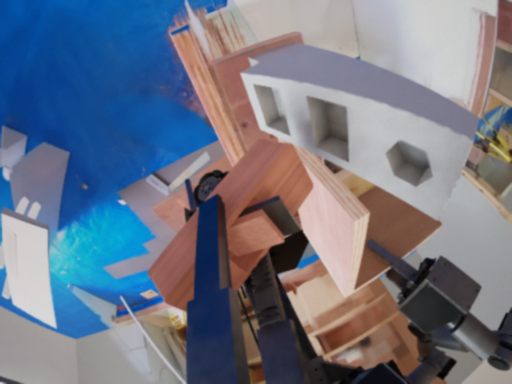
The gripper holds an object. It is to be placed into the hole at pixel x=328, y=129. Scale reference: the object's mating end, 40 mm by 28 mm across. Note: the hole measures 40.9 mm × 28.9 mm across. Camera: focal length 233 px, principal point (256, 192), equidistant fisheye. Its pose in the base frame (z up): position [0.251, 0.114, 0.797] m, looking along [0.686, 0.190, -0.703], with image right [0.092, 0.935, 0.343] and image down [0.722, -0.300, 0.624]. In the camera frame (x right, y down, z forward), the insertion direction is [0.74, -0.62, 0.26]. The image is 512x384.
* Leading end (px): (287, 162)
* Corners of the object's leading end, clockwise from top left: (258, 137), (291, 141), (314, 186), (284, 177)
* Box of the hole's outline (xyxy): [306, 95, 348, 162]
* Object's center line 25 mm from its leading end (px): (264, 190)
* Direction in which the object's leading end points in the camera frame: [0.60, -0.75, 0.27]
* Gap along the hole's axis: 25.8 mm
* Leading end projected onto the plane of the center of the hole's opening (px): (312, 141)
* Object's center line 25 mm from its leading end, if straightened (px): (258, 185)
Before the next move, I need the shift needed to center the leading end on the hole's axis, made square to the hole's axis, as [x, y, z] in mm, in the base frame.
[-16.5, 1.6, 15.3]
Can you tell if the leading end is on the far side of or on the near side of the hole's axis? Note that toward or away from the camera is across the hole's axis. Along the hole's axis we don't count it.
Far side
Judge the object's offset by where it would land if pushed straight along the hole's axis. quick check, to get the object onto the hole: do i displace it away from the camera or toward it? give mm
toward the camera, 22.5 mm
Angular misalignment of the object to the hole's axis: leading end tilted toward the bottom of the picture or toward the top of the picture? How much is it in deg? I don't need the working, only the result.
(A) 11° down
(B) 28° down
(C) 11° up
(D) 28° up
C
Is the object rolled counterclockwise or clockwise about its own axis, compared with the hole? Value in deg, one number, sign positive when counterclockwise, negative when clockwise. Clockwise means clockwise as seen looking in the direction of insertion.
10
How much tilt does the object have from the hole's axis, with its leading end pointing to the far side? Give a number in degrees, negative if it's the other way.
1
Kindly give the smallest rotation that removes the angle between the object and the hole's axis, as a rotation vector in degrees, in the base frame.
[9, 0, -6]
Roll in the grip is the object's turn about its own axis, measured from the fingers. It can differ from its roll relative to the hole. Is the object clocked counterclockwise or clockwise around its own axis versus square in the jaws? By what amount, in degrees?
2° clockwise
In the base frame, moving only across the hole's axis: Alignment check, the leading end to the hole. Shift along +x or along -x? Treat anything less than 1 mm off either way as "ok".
-x
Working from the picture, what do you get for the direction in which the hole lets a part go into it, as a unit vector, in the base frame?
[-0.20, 0.93, -0.32]
